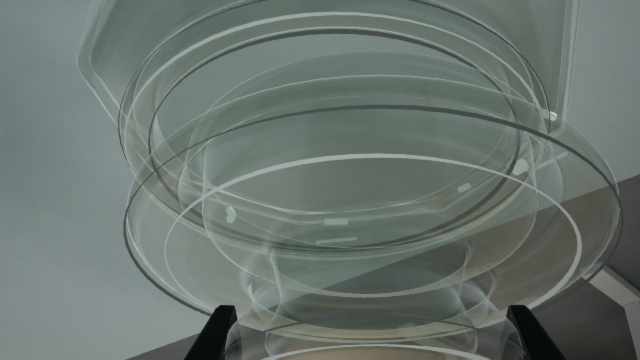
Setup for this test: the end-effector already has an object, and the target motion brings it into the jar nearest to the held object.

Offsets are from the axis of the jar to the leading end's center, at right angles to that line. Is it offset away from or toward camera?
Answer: Toward

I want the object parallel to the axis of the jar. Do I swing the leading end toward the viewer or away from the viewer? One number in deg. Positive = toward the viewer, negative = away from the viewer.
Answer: -1

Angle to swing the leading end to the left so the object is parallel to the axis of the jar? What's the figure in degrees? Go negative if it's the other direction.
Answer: 1
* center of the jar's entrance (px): x=331, y=163
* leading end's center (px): x=366, y=169
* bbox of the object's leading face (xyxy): [188, 47, 548, 249]
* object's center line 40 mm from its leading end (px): x=370, y=347
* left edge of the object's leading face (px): x=192, y=172
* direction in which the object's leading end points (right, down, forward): [0.01, -0.84, 0.54]
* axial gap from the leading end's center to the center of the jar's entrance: 5 mm
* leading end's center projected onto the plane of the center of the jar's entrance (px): x=365, y=152
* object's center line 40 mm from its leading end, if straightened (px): x=374, y=346
